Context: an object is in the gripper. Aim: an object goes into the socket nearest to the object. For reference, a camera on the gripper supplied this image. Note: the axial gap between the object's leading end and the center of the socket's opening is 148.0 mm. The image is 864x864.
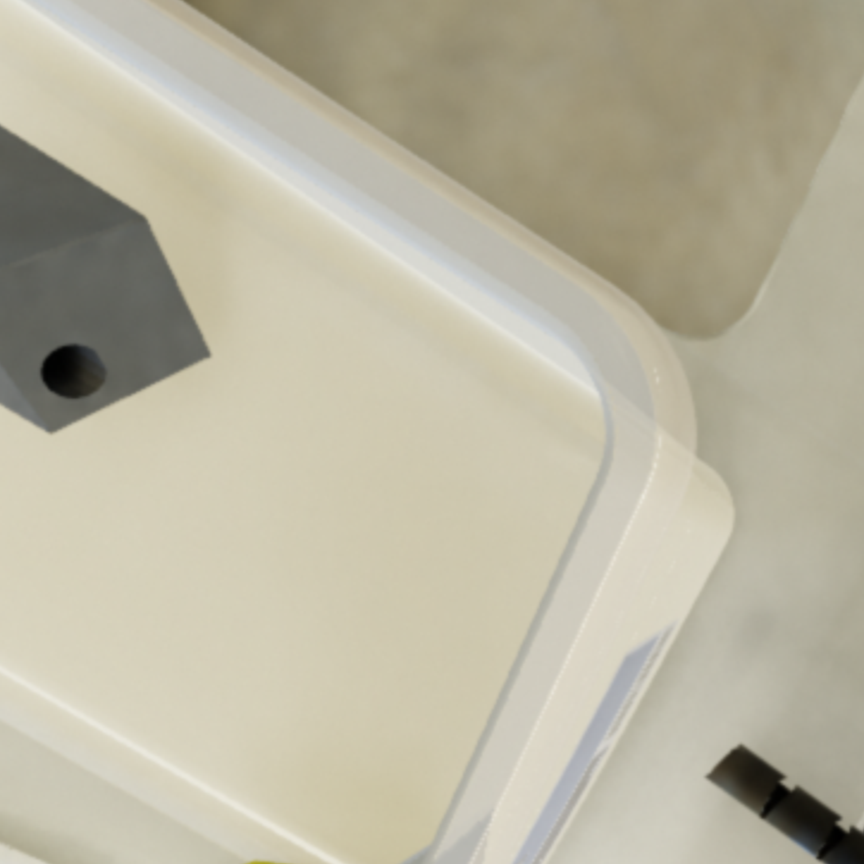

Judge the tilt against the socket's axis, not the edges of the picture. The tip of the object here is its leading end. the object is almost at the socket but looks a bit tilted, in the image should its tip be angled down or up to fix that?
its tip should be angled down.

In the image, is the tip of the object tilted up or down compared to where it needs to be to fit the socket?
up

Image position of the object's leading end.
[720, 758]

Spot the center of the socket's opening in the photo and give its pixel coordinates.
[75, 372]

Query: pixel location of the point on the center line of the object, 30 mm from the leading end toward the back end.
[830, 838]

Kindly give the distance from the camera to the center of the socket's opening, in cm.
25.1 cm

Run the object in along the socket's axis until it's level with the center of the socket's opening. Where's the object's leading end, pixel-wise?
[74, 369]
